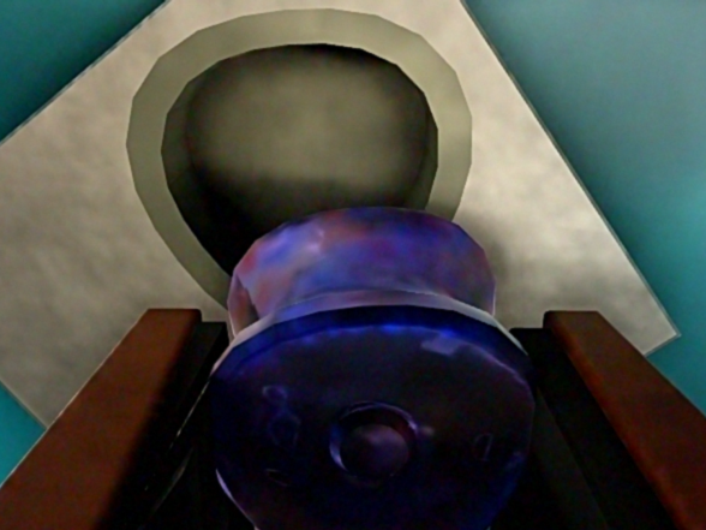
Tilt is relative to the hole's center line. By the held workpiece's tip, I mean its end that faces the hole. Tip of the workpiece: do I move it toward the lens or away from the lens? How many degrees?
Away from the lens, 3.6°

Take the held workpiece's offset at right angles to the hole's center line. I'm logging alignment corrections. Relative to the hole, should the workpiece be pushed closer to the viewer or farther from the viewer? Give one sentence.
It should be pushed closer to the viewer.

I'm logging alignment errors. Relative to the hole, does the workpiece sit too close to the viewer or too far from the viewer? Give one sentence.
It sits too far from the viewer.

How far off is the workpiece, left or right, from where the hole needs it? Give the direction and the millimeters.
6.6 mm right

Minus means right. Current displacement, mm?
-6.6 mm

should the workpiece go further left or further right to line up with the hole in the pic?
further left
